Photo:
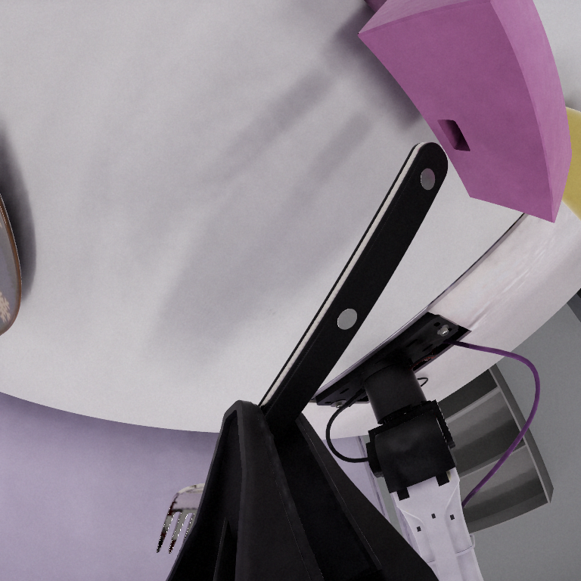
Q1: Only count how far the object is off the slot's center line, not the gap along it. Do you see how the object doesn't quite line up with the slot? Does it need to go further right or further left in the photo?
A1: It needs to go further right.
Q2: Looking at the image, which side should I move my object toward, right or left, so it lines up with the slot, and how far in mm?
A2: Right, 3 mm
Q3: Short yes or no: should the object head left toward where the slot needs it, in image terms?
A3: No
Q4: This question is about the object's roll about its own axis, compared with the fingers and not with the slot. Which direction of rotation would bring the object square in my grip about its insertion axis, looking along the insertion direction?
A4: Clockwise
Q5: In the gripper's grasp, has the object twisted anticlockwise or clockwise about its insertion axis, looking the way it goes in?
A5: Anticlockwise
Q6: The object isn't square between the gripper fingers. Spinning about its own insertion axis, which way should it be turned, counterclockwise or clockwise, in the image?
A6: clockwise
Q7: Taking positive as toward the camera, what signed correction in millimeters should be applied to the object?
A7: -3 mm
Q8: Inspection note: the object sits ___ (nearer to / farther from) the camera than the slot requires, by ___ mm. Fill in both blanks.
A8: Nearer to, 3 mm
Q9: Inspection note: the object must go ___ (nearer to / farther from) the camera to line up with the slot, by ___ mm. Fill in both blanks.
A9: Farther from, 3 mm
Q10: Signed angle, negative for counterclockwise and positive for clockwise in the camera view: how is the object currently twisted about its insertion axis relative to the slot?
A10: -7°
